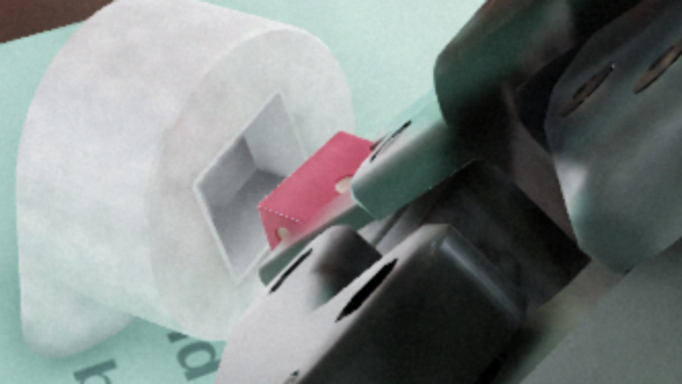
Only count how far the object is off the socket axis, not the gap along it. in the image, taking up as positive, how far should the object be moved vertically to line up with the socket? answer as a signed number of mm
+1.3 mm
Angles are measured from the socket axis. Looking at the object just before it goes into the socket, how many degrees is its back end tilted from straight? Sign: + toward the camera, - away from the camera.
+2.7°
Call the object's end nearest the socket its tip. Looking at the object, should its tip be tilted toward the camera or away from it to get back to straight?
toward
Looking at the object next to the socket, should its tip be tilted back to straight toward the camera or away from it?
Its tip should be tilted back toward the camera.
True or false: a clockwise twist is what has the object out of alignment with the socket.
True
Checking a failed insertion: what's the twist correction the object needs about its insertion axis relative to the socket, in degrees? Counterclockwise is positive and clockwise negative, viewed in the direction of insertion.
5.9°
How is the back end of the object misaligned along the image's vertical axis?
Tilted down
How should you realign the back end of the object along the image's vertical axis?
Tilt it up
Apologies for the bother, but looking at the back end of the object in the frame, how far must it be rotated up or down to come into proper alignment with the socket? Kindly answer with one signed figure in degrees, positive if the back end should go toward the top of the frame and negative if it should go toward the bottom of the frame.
+2.1°
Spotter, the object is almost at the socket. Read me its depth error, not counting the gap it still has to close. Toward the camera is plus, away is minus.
-1.6 mm
